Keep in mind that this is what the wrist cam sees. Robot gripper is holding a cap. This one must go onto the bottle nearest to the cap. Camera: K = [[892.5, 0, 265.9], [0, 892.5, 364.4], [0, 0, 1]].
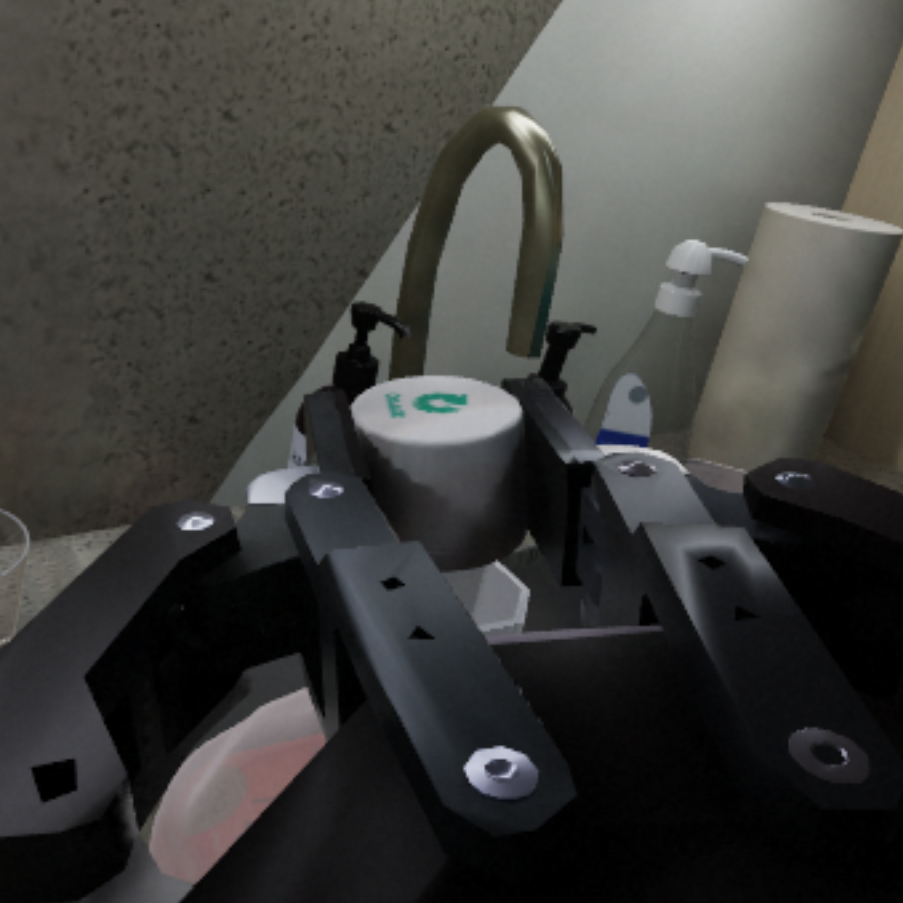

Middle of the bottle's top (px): (455, 583)
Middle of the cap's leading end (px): (434, 522)
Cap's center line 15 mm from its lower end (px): (435, 448)
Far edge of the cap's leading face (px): (445, 479)
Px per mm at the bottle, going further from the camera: 3.1
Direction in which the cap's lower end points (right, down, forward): [0.06, 0.93, 0.36]
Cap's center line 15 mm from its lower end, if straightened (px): (451, 449)
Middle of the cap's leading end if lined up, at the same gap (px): (463, 551)
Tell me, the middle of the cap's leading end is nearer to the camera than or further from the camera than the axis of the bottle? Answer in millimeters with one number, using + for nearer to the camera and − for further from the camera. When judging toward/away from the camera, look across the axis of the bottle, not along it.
-7.4
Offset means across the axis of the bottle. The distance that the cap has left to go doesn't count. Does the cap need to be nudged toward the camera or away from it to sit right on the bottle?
Toward it
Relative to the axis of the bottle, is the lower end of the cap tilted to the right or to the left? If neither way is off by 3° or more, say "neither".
Right
